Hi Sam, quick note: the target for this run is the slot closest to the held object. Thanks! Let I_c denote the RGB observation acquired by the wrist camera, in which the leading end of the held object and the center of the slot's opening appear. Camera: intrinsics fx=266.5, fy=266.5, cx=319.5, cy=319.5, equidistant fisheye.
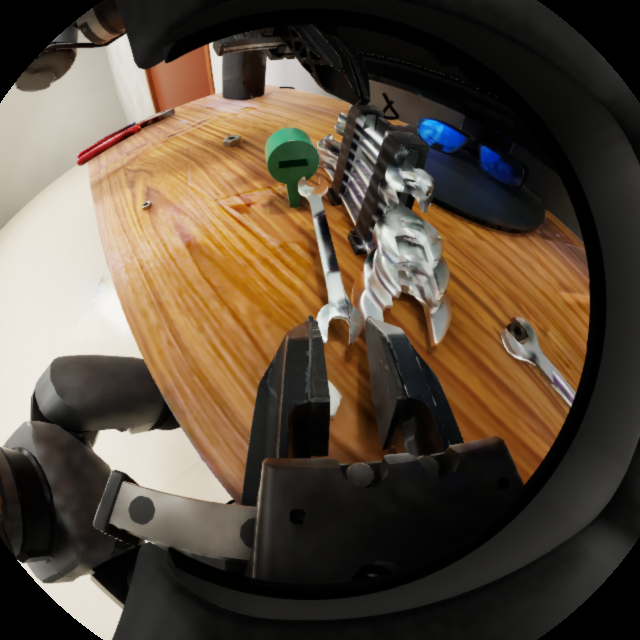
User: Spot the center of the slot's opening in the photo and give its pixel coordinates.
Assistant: [293, 163]

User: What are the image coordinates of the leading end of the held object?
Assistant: [311, 178]

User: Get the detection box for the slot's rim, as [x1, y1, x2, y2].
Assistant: [278, 158, 308, 168]

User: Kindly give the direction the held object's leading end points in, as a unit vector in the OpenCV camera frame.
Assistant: [-0.15, -0.93, 0.34]

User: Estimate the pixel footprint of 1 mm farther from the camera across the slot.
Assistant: 1.4

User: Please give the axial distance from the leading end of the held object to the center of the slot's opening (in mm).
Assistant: 12 mm

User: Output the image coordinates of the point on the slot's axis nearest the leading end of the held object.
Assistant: [296, 172]

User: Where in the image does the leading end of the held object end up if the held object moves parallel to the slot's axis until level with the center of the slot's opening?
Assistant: [307, 168]

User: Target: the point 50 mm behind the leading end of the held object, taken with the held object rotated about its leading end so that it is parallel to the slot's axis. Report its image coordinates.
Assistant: [332, 232]

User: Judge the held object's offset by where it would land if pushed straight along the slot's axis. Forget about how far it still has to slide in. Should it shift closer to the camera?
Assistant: Yes

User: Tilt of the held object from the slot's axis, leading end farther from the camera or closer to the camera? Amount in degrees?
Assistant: closer, 7.3°

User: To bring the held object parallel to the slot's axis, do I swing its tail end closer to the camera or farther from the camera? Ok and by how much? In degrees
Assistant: closer, 7.3°

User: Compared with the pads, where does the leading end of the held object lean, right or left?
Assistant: left

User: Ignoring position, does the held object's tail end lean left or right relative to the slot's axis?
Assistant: left

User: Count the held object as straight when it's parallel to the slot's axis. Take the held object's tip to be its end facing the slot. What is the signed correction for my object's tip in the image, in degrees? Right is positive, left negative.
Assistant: -5.9°
